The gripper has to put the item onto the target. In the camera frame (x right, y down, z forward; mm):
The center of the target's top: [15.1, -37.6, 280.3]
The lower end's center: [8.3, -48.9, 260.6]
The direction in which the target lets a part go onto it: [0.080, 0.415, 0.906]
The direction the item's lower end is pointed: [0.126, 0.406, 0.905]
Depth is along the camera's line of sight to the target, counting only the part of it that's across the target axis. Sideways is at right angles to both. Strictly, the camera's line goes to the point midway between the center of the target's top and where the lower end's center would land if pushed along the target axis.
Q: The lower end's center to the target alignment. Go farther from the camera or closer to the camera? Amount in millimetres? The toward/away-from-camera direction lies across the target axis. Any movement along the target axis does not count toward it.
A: closer, 2.3 mm
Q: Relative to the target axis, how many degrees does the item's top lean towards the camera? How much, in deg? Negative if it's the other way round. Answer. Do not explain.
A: 0
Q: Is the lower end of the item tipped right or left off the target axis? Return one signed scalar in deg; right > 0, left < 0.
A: +3
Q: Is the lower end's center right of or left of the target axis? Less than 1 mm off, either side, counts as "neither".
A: left
